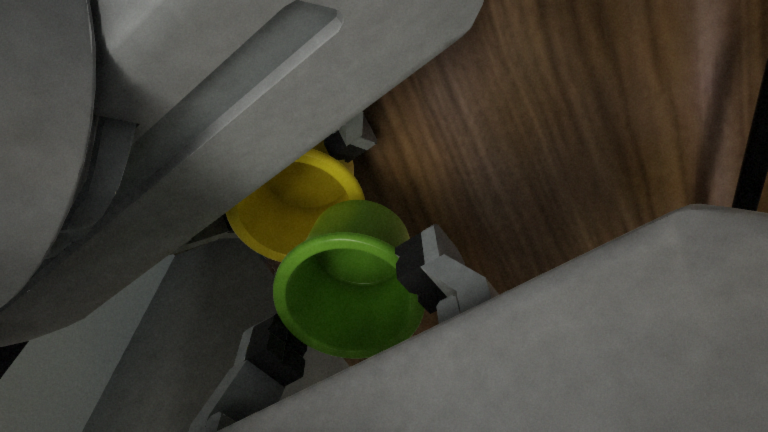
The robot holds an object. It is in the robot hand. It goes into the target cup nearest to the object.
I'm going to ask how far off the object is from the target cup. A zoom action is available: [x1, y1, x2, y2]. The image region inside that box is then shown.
[100, 30, 470, 400]
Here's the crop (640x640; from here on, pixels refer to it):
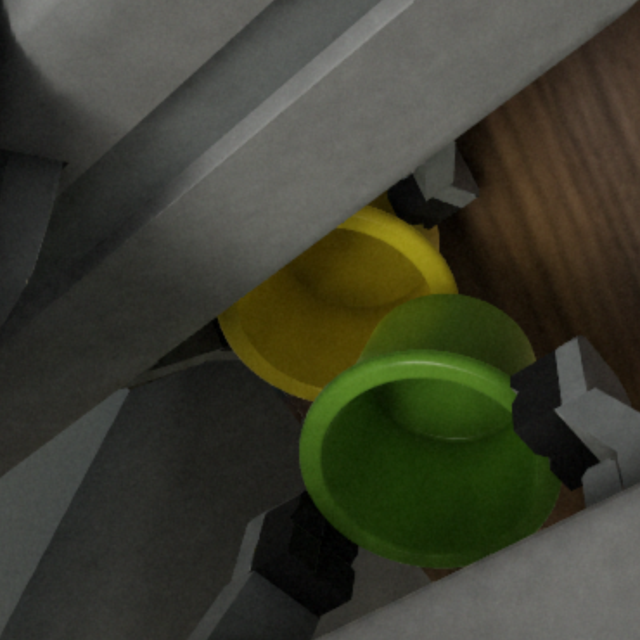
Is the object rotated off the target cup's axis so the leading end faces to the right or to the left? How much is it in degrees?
Right, 5.4 degrees
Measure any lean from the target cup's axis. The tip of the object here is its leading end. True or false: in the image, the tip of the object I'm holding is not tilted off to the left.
True
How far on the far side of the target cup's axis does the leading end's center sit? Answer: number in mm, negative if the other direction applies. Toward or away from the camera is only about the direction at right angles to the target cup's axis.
+7.4
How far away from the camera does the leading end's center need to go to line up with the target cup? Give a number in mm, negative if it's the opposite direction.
-7.4
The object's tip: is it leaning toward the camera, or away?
away
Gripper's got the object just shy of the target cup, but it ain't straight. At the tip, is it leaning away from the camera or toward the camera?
Away
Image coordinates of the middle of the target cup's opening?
[337, 315]
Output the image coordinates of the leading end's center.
[450, 369]
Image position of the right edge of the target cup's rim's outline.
[435, 330]
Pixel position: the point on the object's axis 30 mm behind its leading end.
[434, 449]
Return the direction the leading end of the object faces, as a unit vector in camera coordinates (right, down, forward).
[0.07, -0.47, 0.88]
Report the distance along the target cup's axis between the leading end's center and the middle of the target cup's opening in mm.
4.3 mm
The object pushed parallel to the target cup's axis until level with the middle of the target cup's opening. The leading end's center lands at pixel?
[451, 358]
